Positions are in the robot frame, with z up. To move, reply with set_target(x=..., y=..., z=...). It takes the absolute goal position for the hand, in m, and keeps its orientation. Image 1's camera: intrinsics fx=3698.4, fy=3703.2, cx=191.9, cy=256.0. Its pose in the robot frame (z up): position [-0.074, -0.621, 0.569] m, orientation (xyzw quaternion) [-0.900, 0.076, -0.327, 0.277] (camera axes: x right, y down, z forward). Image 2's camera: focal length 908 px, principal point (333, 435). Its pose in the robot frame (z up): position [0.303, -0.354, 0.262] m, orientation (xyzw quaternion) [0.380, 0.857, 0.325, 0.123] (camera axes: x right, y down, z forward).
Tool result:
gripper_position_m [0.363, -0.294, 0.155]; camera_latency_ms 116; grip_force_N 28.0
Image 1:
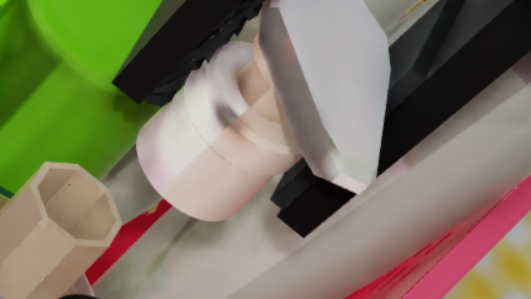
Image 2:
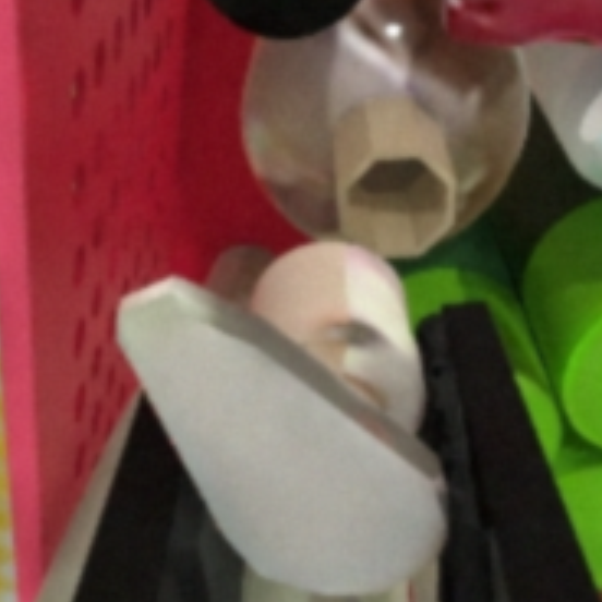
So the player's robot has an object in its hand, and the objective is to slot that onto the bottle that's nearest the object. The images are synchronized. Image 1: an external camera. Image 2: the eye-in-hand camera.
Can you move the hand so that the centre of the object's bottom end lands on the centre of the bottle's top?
set_target(x=0.349, y=-0.292, z=0.138)
